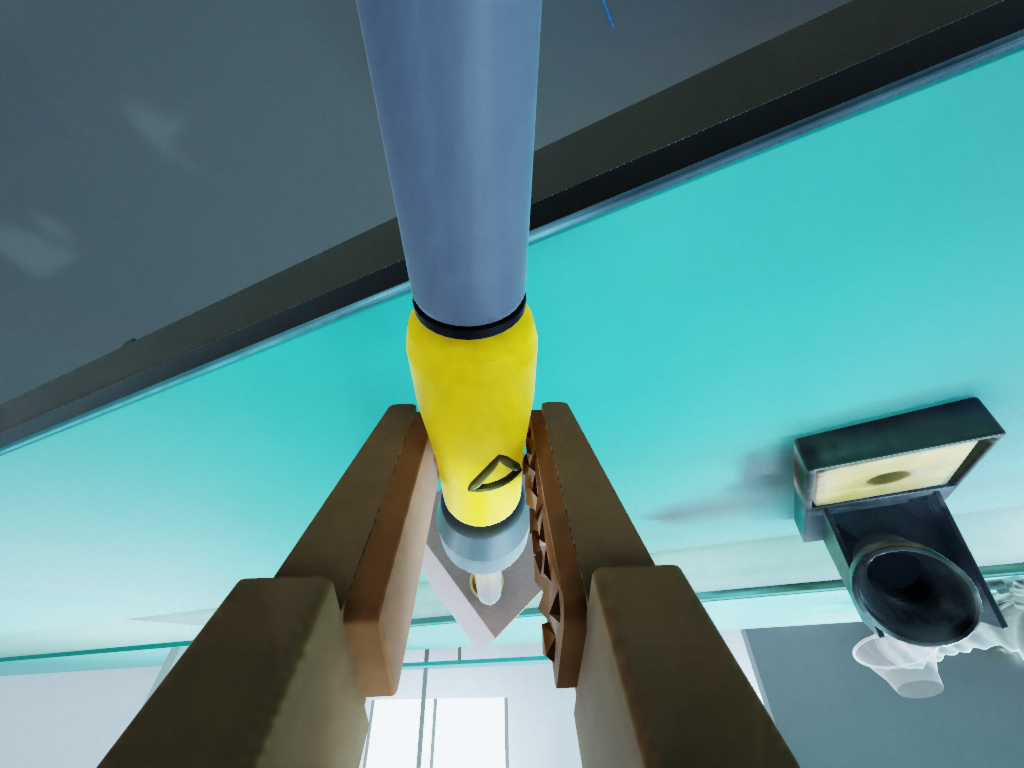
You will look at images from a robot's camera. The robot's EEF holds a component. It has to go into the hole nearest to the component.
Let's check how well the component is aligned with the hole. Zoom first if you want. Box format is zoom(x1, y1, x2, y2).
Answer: zoom(430, 500, 590, 660)
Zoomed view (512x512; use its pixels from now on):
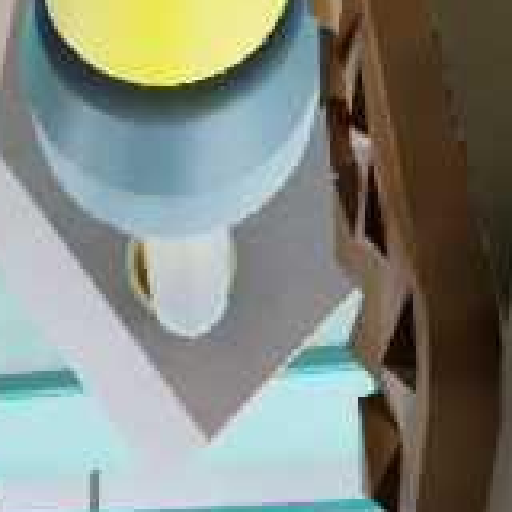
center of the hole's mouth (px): (181, 259)
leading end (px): (192, 331)
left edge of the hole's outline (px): (134, 257)
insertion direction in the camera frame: [-0.20, 0.58, 0.79]
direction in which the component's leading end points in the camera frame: [-0.03, 0.66, 0.75]
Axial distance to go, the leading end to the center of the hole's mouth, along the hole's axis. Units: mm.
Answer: Can't tell exactly when looking along the axis: about 0 to 9 mm. A side view would settle it.
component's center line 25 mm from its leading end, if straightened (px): (232, 292)
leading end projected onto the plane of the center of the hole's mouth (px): (191, 332)
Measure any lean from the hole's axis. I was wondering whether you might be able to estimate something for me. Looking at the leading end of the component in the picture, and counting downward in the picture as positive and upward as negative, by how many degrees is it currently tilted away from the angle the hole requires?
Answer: +4°
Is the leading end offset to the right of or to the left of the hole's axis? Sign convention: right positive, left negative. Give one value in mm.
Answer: 1.4
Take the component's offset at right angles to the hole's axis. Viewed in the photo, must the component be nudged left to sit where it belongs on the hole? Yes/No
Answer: Yes
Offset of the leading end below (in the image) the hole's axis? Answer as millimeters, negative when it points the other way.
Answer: 7.4
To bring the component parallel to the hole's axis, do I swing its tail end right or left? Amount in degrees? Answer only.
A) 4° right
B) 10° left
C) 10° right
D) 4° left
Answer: C
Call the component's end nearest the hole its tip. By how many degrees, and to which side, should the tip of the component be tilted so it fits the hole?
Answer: 10° to the left
